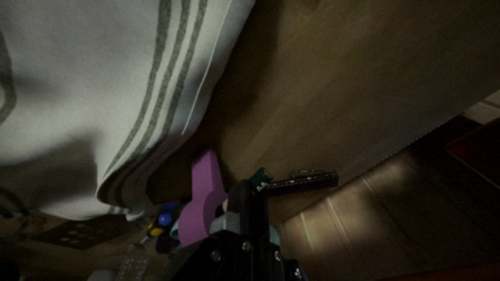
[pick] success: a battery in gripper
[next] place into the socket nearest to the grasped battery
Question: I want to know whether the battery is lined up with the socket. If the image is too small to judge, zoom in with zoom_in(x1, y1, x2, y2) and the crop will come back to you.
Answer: zoom_in(190, 160, 300, 270)
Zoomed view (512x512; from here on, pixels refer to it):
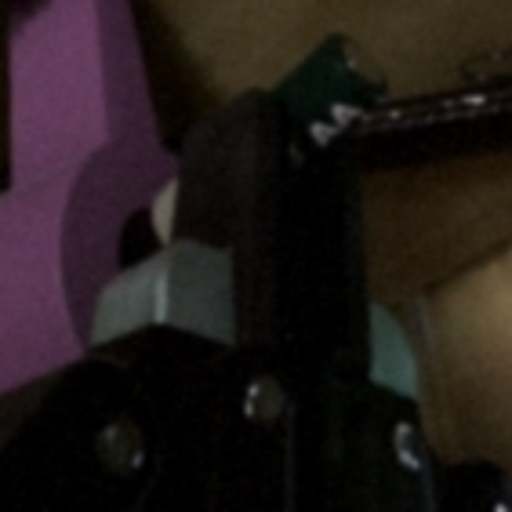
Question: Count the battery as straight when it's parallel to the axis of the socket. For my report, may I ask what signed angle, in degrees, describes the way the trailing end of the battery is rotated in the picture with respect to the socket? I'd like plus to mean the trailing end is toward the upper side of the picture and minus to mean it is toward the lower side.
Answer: +14.8°
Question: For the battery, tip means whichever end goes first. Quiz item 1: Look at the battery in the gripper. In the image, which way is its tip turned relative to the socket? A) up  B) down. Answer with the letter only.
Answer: B
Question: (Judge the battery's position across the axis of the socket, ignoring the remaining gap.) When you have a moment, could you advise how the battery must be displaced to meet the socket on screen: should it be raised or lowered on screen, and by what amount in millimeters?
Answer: Lowered, 3.6 mm
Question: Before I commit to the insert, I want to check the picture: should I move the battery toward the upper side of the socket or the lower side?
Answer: Move it toward the lower side in the picture.
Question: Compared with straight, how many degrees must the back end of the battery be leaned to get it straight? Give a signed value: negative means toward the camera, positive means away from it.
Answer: +3.6°
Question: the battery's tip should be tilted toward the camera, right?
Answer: yes
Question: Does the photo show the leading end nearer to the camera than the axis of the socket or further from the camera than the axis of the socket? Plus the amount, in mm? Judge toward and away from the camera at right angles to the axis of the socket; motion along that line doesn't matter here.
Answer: 1.3 mm further
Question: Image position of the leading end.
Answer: (176, 229)
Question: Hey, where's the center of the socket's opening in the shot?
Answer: (155, 260)
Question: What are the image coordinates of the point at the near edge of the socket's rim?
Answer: (120, 275)
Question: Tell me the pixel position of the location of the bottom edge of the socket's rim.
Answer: (171, 316)
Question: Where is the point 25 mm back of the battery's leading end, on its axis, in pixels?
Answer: (263, 151)
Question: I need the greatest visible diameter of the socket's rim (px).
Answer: 114
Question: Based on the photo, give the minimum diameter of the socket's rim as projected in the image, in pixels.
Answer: 70
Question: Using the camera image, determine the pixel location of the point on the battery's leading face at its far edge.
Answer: (198, 220)
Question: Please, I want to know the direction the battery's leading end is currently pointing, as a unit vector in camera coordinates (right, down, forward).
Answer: [-0.66, 0.69, 0.29]
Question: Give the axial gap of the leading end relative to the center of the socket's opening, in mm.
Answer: 5.6
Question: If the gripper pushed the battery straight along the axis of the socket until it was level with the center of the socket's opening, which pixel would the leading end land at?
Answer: (154, 239)
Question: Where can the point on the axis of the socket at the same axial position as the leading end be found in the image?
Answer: (178, 251)
